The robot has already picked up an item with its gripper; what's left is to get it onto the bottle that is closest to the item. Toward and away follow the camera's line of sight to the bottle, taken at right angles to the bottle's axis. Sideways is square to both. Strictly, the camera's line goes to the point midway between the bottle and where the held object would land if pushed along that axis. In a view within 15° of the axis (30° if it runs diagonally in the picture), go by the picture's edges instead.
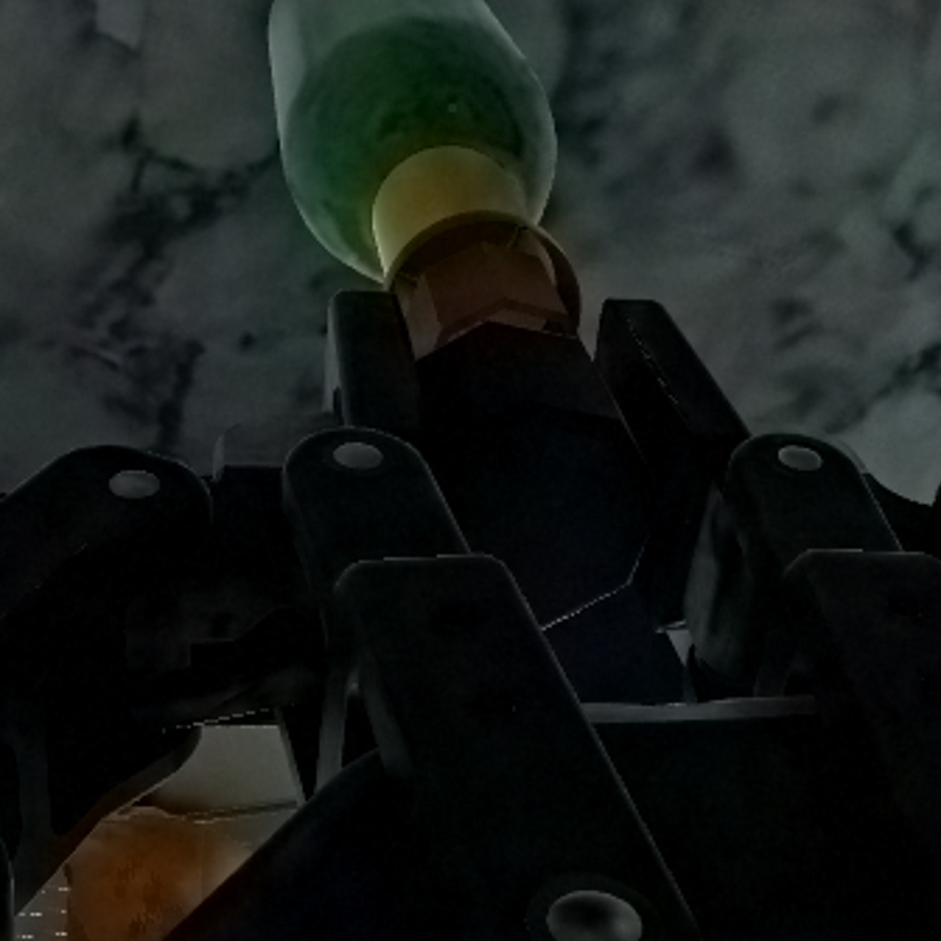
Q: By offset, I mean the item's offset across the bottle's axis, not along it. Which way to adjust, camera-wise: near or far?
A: Far.

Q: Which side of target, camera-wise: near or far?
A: Near.

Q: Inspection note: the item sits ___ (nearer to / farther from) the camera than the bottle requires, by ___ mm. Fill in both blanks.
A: Nearer to, 5.8 mm

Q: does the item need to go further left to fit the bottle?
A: no

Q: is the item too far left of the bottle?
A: yes

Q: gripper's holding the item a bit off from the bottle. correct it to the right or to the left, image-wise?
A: to the right
